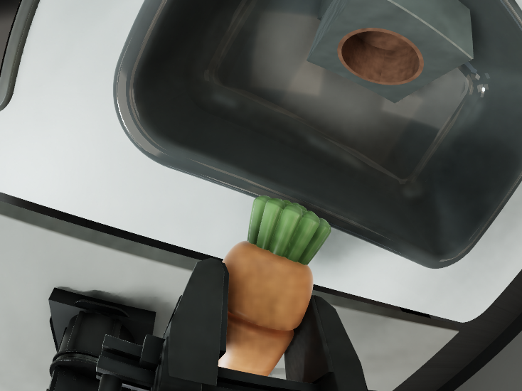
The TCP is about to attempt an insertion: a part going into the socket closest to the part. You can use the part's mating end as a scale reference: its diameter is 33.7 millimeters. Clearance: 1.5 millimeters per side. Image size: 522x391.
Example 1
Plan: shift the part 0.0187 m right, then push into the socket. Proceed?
Not yet. Swing the part's rear end 8 degrees right and 3 degrees closer to the camera, pivoting on its leading end. Then make that move, and guide it straight in.
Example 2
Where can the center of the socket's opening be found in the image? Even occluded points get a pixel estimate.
(380, 58)
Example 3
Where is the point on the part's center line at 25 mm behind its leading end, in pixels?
(272, 264)
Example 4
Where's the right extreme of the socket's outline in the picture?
(417, 70)
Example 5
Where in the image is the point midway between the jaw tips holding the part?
(258, 293)
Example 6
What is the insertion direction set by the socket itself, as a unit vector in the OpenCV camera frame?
[0.26, -0.97, -0.01]
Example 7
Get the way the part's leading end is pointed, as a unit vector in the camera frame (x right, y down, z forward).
[0.39, -0.92, -0.07]
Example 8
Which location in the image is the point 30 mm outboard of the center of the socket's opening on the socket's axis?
(370, 108)
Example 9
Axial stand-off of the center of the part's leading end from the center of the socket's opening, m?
0.0786 m
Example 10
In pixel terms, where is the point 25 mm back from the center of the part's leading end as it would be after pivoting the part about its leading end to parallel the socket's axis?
(280, 267)
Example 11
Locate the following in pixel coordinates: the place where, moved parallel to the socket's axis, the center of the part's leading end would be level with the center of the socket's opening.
(340, 49)
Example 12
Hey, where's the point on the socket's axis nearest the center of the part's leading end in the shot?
(345, 215)
